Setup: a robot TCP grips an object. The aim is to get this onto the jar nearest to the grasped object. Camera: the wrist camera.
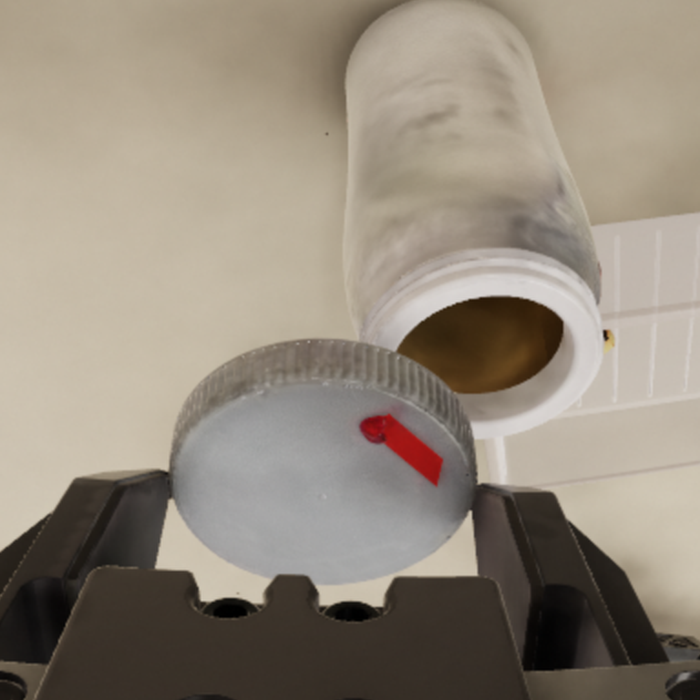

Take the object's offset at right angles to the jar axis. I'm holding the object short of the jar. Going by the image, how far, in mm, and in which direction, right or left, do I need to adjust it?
29 mm, right
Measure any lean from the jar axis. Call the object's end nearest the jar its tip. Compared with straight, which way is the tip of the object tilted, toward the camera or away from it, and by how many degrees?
Away from the camera, 6°
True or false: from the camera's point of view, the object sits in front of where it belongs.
True
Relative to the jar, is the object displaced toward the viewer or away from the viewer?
Toward the viewer
